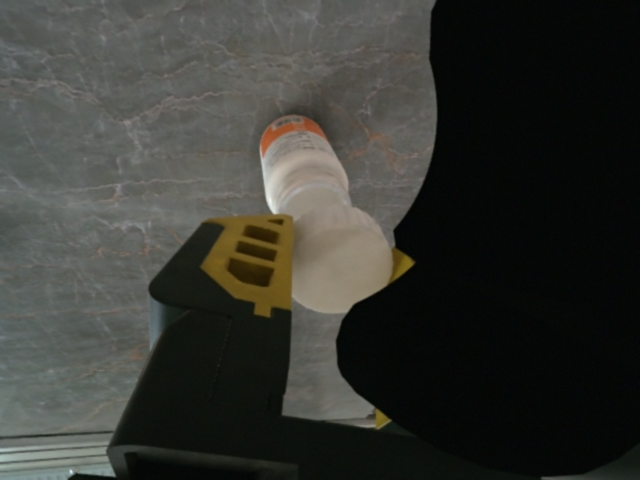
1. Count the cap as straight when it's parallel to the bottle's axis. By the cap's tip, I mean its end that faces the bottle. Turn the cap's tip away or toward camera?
toward

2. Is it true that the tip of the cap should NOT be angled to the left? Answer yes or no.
no

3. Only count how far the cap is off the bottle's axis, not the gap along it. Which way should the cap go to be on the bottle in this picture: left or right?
left

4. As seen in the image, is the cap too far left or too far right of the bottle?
Too far right

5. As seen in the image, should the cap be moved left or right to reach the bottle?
Left
